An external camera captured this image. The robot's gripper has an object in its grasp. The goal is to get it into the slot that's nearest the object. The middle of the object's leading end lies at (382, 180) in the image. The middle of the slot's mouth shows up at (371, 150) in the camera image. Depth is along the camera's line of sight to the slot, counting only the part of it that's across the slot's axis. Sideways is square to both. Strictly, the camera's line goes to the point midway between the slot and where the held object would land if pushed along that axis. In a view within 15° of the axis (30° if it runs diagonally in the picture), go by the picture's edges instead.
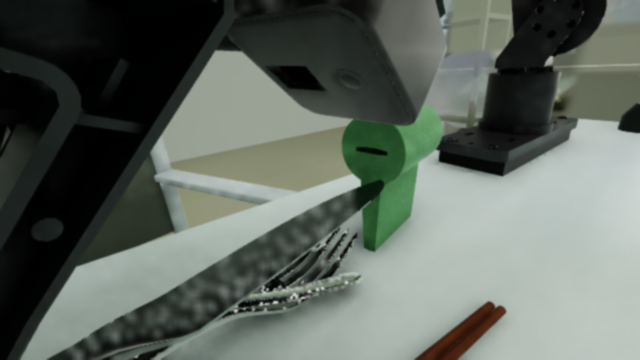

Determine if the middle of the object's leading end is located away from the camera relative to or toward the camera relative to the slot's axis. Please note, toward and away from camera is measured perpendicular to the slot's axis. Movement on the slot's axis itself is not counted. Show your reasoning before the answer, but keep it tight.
Leading end at (382, 180), slot at (371, 150)
Gap along the axis ≈ 10.3 mm
Pushed straight in, it lands at (392, 174)
Its miss has a component of 6.6 px toward the camera
Scale that way ≈ 1.76 px/mm
Offset = 6.6 / 1.76 = 3.8 mm
Answer: Toward
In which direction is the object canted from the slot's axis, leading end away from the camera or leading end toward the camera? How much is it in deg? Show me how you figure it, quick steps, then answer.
If it were straight, the object would be seen about 34° from end-on
It's seen about 36° from end-on
Its rear end leans 36 - 34 = 2° away from the camera, so its leading end points toward the camera
Answer: Toward, 2 degrees
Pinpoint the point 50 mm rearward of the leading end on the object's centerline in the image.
(308, 228)
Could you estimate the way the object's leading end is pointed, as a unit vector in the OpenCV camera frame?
[0.65, -0.32, 0.69]
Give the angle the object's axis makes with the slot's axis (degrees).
2 degrees
